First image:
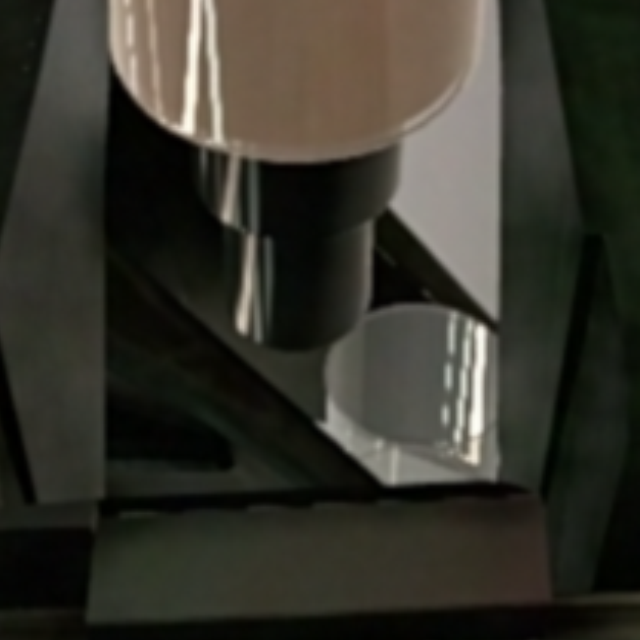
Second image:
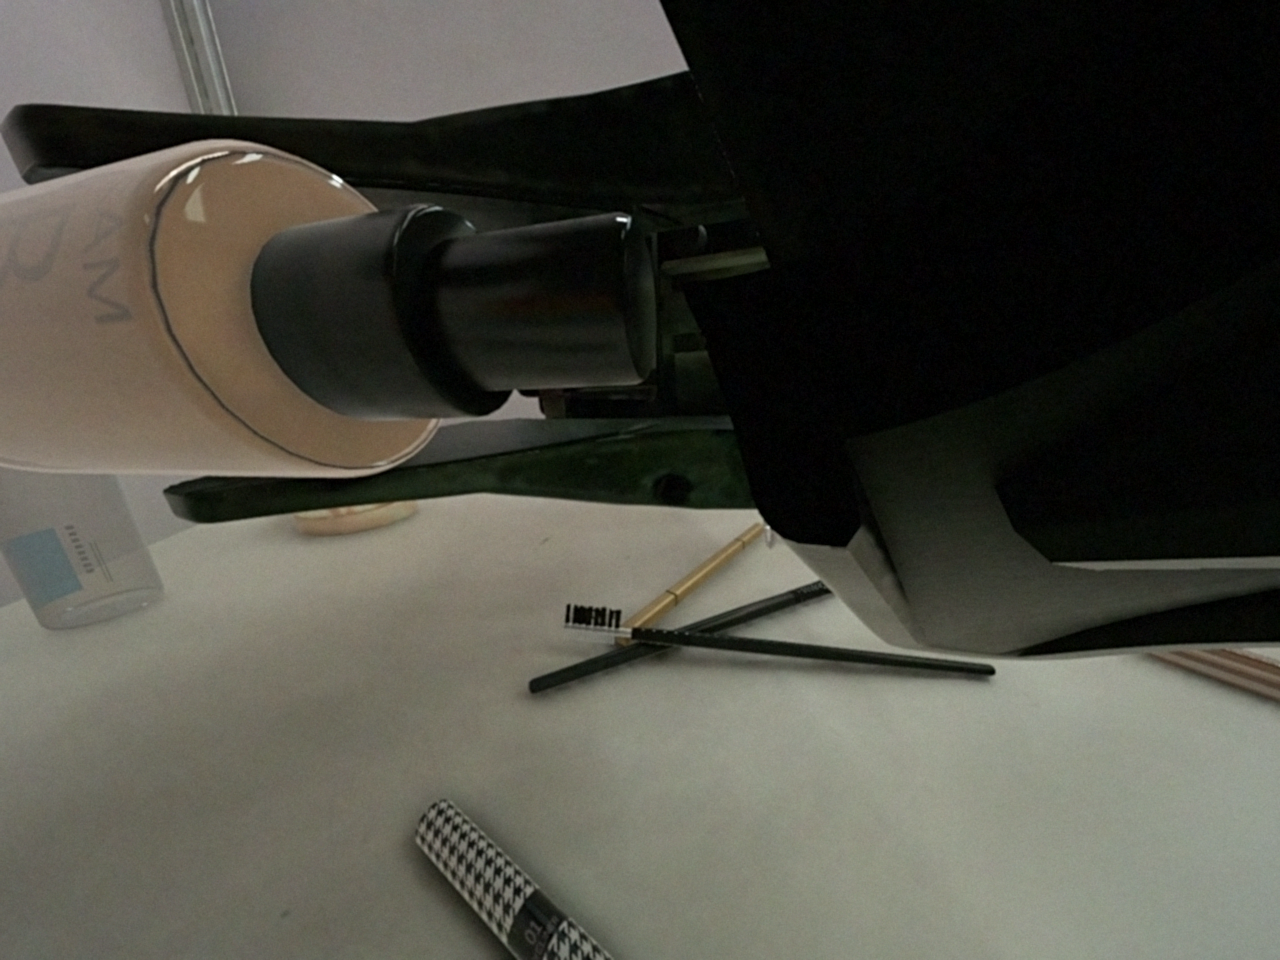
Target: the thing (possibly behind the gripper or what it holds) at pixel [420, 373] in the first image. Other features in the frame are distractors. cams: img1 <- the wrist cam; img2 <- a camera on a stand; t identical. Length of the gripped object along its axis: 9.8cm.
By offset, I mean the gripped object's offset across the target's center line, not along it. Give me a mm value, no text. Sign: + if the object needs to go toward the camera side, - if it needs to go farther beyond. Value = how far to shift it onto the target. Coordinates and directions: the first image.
-1.7
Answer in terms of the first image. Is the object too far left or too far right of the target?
left
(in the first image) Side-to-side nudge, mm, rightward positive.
14.8 mm
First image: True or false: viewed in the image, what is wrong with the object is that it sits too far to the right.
False
